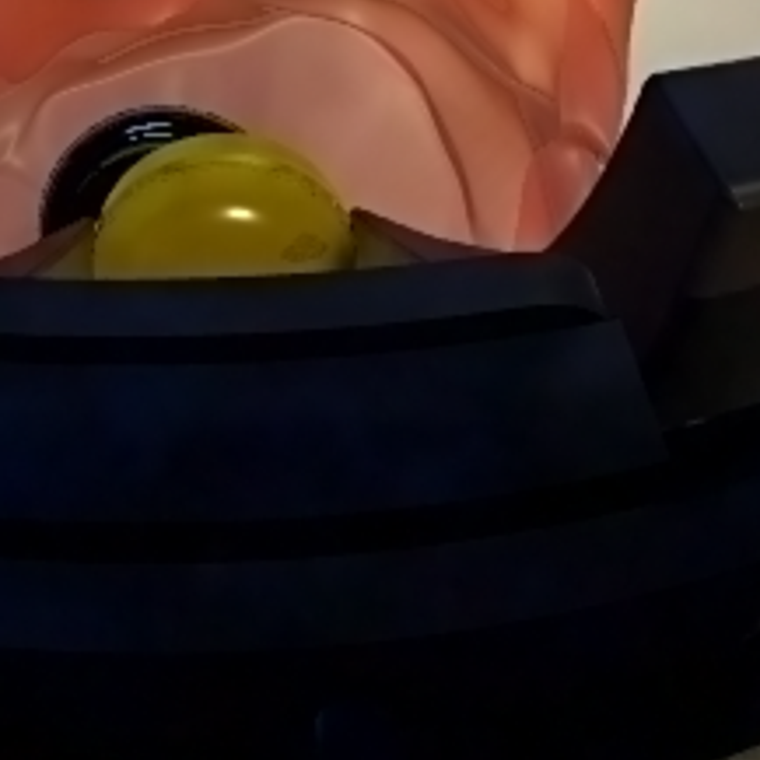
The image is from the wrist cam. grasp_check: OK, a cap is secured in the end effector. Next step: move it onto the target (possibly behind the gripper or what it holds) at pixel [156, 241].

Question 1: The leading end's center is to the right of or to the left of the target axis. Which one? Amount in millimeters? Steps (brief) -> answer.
Leading end at (224,248), target at (156,241)
Gap along the axis ≈ 13.2 mm
Pushed straight on, it lands at (224,241)
Its miss has a component of 68.2 px right
Scale that way ≈ 5.95 px/mm
Offset = 68.2 / 5.95 = 11.5 mm
Answer: 11.5 mm right
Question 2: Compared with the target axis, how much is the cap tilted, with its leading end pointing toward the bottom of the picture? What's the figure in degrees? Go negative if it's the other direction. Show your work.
Leading end at (224,248)
10 mm back along its center line: (225,276)
If it were straight, that would be at (223,255)
The difference has a component of 22.1 px toward the bottom of the picture
At about 6.48 px/mm, that's 22.1 / 6.48 = 3.4 mm
Its back end leans asin(3.4 / 10) = 20° that way, so its leading end points toward the top of the picture
Answer: -20
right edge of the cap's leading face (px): (351,244)
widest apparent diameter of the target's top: 188 px
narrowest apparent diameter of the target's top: 177 px
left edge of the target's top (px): (63,238)
